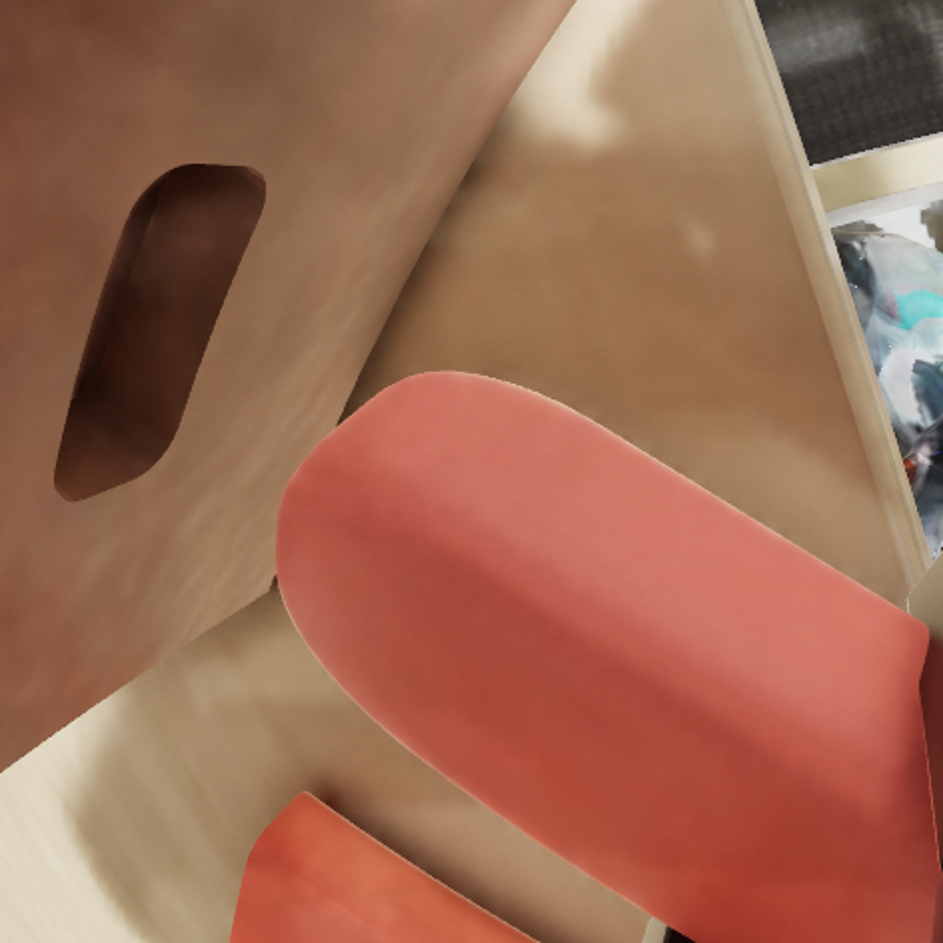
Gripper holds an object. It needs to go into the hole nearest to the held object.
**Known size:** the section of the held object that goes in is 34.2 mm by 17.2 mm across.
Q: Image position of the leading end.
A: (326, 480)

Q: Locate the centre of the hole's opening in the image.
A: (153, 338)

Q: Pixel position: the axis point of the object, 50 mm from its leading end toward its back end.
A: (828, 820)

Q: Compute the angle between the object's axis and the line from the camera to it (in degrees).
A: 69°

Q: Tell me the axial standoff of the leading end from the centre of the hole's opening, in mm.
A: 24.0 mm

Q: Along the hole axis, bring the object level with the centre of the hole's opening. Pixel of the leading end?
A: (149, 328)

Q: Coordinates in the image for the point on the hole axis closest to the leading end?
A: (328, 488)

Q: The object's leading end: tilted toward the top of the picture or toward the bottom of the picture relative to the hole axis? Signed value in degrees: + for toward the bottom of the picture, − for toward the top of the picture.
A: 1

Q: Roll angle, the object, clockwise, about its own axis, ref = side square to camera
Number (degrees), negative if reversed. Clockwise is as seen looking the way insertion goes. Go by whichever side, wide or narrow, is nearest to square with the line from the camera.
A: 34

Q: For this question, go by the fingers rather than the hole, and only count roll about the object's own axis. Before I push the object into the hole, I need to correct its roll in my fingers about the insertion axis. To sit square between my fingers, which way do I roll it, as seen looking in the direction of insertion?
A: Clockwise

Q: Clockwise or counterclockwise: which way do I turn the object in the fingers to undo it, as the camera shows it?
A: clockwise

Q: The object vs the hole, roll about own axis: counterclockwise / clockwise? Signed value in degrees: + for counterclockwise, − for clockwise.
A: 23

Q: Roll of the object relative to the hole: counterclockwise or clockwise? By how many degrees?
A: Counterclockwise, 23°

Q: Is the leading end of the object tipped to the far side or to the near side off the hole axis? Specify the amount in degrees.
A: 0°

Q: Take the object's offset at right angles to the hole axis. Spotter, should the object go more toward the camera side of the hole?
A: No

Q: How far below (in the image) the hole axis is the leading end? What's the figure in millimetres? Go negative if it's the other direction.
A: -0.4
